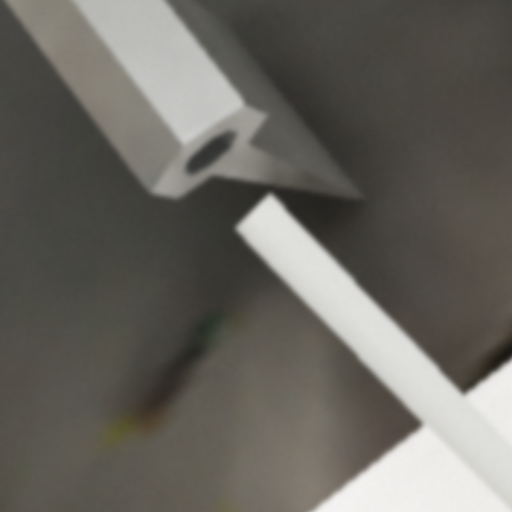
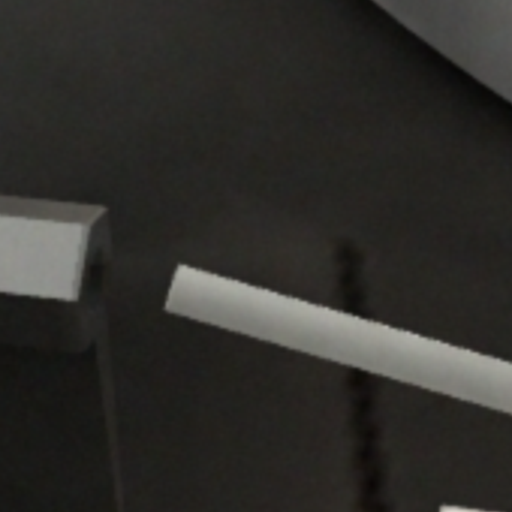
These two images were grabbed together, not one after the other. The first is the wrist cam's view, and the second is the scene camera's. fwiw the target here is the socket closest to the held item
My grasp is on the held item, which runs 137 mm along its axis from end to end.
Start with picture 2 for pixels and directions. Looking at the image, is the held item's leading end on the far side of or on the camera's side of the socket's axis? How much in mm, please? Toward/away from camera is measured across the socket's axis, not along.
0.3 mm to the camera's side
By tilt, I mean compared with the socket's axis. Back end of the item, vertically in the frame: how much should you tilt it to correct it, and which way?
10°, up
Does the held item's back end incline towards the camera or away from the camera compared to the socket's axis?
away
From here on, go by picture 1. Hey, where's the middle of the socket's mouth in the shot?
[210, 152]
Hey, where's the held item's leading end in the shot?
[252, 211]
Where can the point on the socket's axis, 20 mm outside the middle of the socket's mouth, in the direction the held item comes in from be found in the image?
[339, 316]
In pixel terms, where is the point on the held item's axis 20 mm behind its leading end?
[399, 363]
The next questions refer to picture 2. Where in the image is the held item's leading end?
[172, 287]
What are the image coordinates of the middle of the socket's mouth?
[95, 279]
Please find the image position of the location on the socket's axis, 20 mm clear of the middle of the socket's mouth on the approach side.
[315, 305]
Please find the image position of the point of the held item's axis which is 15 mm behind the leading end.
[332, 335]
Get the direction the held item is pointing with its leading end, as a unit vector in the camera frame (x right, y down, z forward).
[-0.96, -0.29, 0.01]
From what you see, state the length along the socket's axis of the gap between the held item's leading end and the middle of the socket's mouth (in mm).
7.1
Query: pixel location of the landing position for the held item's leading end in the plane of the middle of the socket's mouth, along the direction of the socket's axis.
[95, 278]
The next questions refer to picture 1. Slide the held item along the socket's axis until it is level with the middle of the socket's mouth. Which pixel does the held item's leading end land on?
[207, 153]
